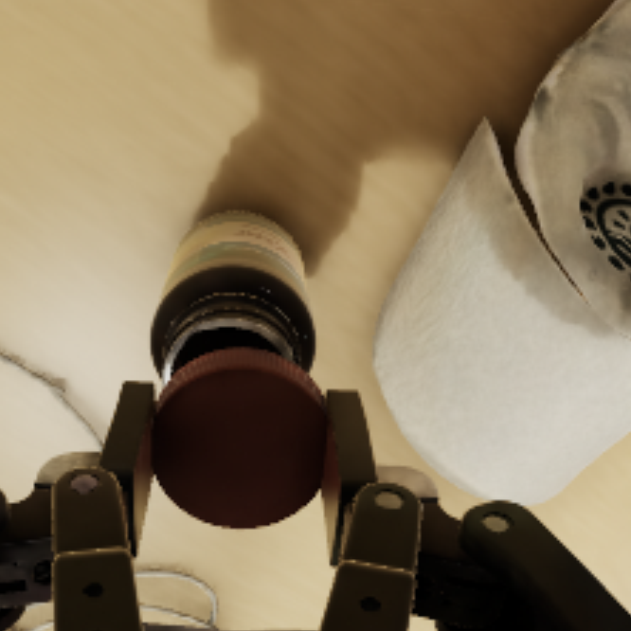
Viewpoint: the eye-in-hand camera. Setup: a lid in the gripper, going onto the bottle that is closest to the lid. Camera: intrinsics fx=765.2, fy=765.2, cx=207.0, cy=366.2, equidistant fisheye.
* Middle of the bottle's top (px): [230, 382]
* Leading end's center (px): [241, 430]
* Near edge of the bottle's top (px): [233, 318]
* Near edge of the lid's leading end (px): [246, 347]
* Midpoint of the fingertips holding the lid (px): [241, 420]
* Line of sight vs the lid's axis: 28 degrees
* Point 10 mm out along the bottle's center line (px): [228, 401]
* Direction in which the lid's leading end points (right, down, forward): [0.05, -0.39, 0.92]
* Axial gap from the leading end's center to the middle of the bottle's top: 23.4 mm
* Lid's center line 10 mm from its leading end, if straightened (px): [240, 454]
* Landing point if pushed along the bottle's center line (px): [243, 384]
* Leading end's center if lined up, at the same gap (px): [226, 429]
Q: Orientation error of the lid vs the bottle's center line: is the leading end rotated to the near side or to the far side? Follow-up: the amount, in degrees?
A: 3 degrees to the far side
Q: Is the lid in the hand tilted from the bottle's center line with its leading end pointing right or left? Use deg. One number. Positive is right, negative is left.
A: 0
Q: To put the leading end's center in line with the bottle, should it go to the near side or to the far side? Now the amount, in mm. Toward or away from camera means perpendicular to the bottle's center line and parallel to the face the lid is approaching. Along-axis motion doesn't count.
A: 0.3 mm to the near side
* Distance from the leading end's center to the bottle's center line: 3.4 mm
